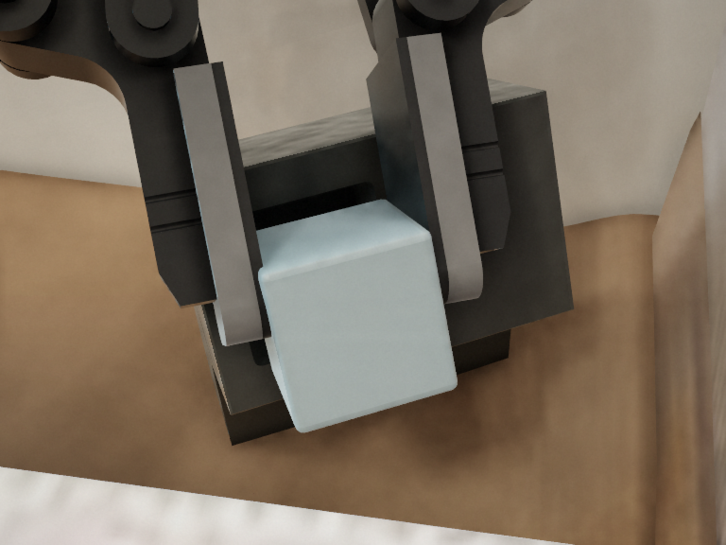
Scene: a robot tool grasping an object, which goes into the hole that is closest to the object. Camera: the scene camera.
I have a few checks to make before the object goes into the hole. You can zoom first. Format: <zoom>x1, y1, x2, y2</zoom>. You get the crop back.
<zoom>80, 100, 450, 470</zoom>
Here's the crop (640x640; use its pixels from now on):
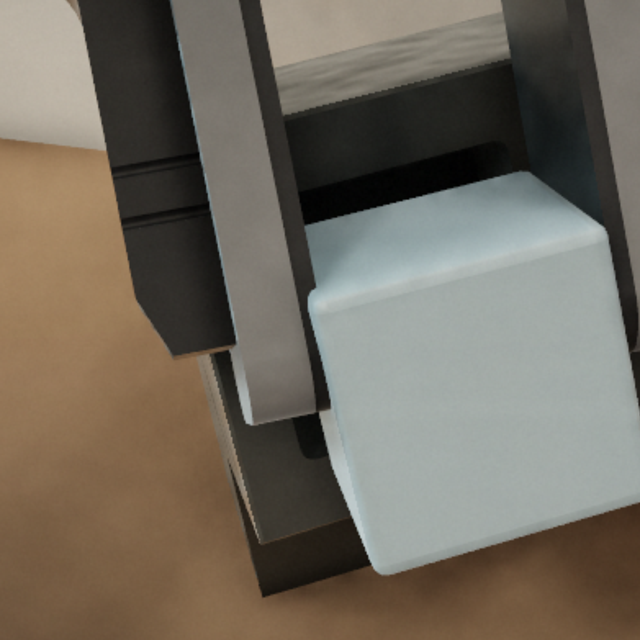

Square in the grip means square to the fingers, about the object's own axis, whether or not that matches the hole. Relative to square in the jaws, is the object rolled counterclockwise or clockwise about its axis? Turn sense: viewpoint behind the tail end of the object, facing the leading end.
counterclockwise

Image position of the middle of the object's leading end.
(430, 321)

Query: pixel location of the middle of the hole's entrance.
(403, 301)

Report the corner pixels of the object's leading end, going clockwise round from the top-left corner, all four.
(273, 230), (529, 165), (576, 406), (333, 474)

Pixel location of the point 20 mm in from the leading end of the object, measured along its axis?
(479, 389)

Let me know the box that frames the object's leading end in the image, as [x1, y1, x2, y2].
[273, 165, 576, 474]

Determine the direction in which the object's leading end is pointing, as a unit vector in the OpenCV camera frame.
[-0.23, -0.26, 0.94]

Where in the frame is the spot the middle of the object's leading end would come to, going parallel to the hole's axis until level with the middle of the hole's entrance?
(409, 298)

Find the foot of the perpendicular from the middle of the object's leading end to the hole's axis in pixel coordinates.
(423, 325)
